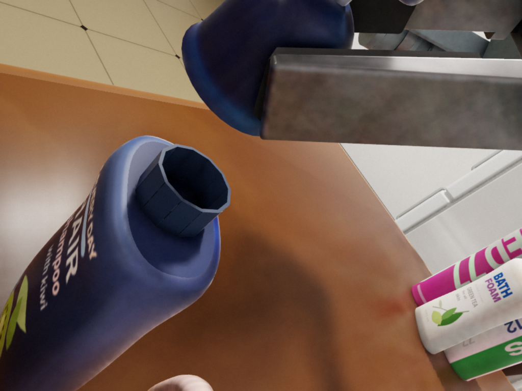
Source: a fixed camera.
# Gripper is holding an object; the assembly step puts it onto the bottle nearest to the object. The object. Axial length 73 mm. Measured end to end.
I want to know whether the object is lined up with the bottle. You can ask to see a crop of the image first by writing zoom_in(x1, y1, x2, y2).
zoom_in(30, 0, 340, 310)
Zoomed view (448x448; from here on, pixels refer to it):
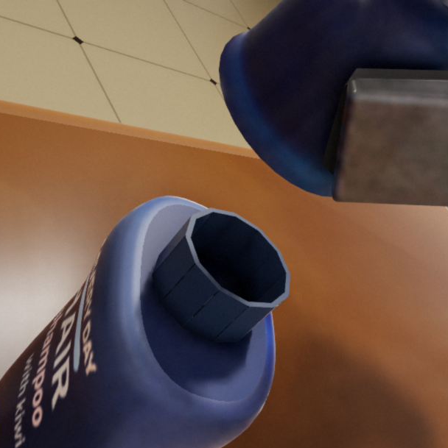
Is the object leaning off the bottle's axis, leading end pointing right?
No
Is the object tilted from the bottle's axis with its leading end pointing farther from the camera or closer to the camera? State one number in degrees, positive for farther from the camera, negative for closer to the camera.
14
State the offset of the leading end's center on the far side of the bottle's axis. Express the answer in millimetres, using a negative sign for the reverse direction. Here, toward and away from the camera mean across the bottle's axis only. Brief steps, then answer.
Leading end at (301, 112), bottle at (241, 256)
Gap along the axis ≈ 38.3 mm
Pushed straight on, it lands at (209, 220)
Its miss has a component of 5.5 px farther from the camera
Scale that way ≈ 2.24 px/mm
Offset = 5.5 / 2.24 = 2.5 mm
Final answer: 2.5
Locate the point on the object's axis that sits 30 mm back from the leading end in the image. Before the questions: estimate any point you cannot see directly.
(401, 22)
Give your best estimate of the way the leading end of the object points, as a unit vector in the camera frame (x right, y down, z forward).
[-0.66, 0.36, 0.66]
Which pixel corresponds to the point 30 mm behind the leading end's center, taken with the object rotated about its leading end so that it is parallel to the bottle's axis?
(396, 1)
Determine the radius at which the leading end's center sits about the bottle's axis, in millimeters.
12.3 mm
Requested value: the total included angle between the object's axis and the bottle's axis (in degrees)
15°
